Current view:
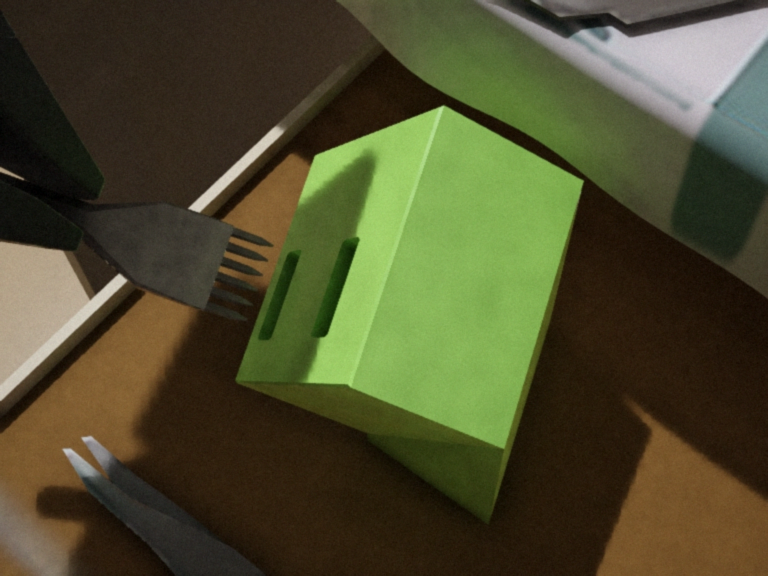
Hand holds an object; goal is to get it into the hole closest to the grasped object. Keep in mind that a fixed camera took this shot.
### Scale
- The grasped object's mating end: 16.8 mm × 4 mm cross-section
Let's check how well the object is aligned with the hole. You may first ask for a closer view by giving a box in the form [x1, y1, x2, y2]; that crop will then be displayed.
[0, 0, 470, 470]
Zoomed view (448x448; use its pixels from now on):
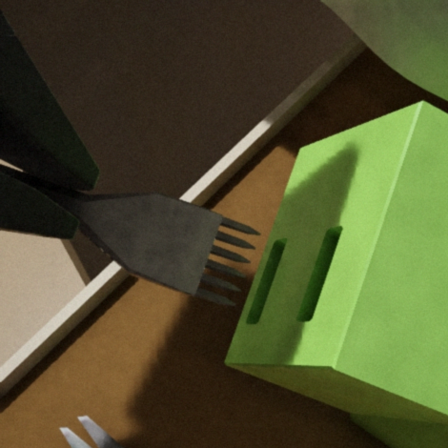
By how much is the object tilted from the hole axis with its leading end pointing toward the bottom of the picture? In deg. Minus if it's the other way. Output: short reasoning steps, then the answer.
Leading end at (248, 269)
30 mm back along its center line: (98, 217)
If it were straight, that would be at (104, 207)
The difference has a component of 11.8 px toward the bottom of the picture
At about 5.37 px/mm, that's 11.8 / 5.37 = 2.2 mm
Its back end leans asin(2.2 / 30) = 4° that way, so its leading end points toward the top of the picture
Answer: -4
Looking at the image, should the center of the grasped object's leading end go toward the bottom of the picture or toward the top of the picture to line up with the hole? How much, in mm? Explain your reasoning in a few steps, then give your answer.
Leading end at (248, 269), hole at (319, 273)
Gap along the axis ≈ 14.6 mm
Pushed straight in, it lands at (312, 297)
Its miss has a component of 24.1 px toward the bottom of the picture
Scale that way ≈ 5.01 px/mm
Offset = 24.1 / 5.01 = 4.8 mm
Answer: 4.8 mm up
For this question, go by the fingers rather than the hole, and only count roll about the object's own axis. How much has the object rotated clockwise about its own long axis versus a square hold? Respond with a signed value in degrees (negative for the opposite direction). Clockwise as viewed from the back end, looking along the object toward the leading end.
5
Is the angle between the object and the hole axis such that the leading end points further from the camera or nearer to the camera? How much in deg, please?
18 deg nearer
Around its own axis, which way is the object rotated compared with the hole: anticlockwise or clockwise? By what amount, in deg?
3 deg clockwise
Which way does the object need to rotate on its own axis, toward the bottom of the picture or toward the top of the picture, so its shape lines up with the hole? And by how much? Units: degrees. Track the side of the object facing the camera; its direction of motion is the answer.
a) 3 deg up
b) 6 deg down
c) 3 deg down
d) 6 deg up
a
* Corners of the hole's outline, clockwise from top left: (327, 228), (344, 225), (311, 321), (295, 322)
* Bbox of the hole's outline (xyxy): [295, 225, 344, 322]
